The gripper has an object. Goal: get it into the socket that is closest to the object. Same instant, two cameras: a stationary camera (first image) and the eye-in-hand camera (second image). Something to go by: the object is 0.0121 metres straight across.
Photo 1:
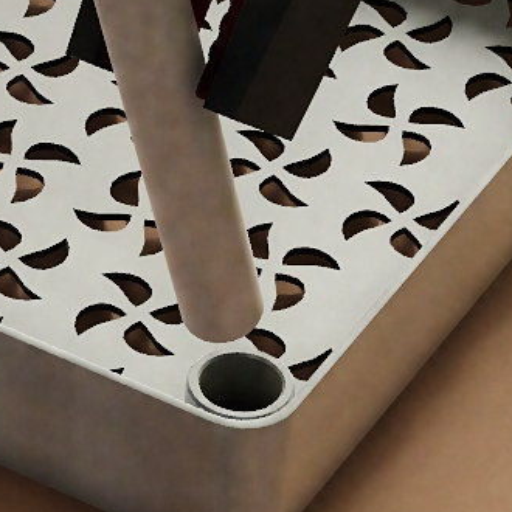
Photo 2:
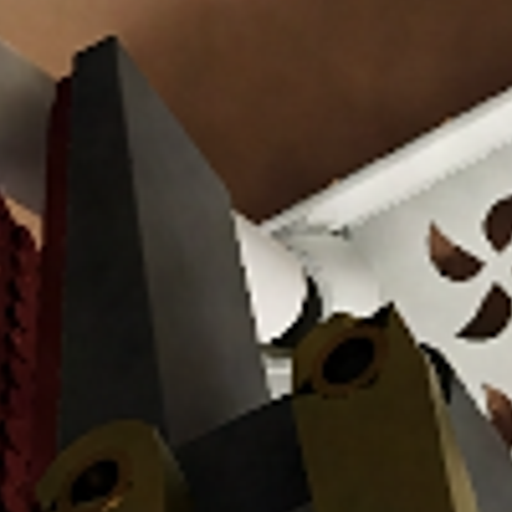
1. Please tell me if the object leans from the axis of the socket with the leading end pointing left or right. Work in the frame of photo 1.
Right
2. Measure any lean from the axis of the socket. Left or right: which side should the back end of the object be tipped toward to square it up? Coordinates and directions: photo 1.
Right
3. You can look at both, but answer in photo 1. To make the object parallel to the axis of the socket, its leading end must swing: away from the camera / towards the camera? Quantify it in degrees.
Towards, 18 degrees
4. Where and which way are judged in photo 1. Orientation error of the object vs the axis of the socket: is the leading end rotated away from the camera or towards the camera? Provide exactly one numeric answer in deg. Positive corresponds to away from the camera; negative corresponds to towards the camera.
18
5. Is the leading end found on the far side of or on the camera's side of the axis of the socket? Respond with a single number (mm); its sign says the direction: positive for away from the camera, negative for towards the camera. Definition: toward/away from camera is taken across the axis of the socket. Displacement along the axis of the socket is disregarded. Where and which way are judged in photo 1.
0
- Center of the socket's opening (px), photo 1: (240, 382)
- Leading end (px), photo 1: (222, 308)
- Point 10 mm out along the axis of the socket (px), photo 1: (245, 330)
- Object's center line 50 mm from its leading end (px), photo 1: (172, 114)
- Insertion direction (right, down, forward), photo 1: [-0.04, 0.75, 0.66]
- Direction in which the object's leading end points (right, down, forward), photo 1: [0.17, 0.51, 0.84]
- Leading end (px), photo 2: (259, 293)
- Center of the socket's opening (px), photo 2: (272, 307)
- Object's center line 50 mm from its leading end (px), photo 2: (61, 159)
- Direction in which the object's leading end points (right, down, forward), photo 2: [0.38, 0.47, 0.80]
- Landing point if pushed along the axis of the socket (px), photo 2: (290, 285)
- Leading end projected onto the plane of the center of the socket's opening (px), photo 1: (216, 378)
